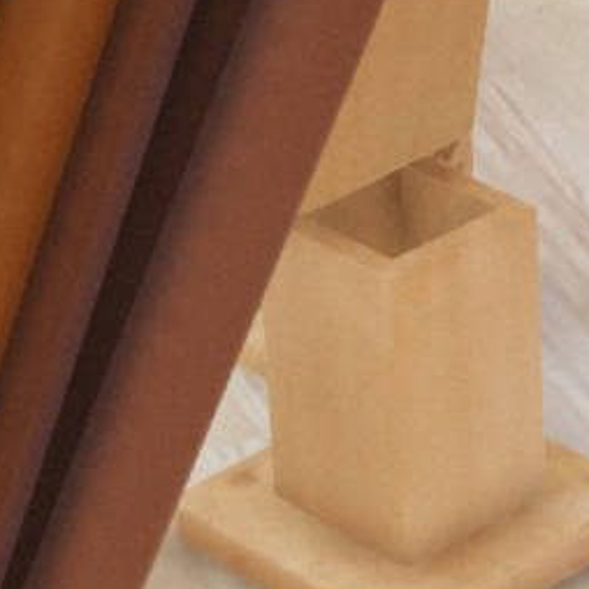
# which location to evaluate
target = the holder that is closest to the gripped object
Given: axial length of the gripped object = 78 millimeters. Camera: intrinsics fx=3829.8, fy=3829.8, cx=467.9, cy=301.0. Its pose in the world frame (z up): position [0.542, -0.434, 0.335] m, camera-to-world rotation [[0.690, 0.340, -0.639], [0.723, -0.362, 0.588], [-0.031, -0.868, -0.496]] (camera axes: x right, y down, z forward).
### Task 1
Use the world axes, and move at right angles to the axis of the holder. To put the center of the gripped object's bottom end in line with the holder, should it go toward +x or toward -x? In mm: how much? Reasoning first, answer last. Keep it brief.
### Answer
Move to the right ≈ 16.0 mm, along [0.65, 0.76, 0.00]
Move away from the viewer ≈ -14.2 mm, along [-0.76, 0.65, 0.00]
x: 16.0 × 0.65 + -14.2 × -0.76 = 21.2 mm
So: 21.2 mm +x

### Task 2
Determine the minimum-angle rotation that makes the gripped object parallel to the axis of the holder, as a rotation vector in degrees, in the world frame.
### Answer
[6, -5, 0]

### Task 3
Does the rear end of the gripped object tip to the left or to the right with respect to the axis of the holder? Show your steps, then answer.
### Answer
Bottom at [286, 123]
10 mm back along its center line: [292, 65]
If it were straight, that would be at [283, 65]
The difference has a component of 9.4 px to the right
At about 6.55 px/mm, that's 9.4 / 6.55 = 1.4 mm
Its rear end leans asin(1.4 / 10) = 8° that way, so its bottom points to the left
So: Right

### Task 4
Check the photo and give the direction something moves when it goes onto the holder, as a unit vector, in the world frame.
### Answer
[0.00, 0.00, -1.00]

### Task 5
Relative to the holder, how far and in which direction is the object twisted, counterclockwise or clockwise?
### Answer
It's twisted 9° counterclockwise.

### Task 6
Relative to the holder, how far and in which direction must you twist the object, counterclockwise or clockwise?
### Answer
Twist it 9° clockwise.

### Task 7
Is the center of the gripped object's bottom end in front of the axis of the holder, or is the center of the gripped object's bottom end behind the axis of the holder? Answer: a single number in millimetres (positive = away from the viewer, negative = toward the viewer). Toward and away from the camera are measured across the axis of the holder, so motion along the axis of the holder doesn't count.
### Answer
+14.2

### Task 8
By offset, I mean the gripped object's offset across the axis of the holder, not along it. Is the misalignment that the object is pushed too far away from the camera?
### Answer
Yes

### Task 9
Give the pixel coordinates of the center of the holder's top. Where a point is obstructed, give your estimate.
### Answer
[396, 208]

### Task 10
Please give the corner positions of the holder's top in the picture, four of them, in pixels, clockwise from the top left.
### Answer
[250, 209], [400, 141], [542, 206], [391, 280]

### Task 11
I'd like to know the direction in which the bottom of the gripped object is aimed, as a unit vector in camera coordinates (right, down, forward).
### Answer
[-0.11, 0.87, 0.49]

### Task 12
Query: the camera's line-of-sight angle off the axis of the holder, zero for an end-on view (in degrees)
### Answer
62

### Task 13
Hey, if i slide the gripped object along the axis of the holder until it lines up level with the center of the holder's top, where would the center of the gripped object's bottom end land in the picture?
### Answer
[289, 170]
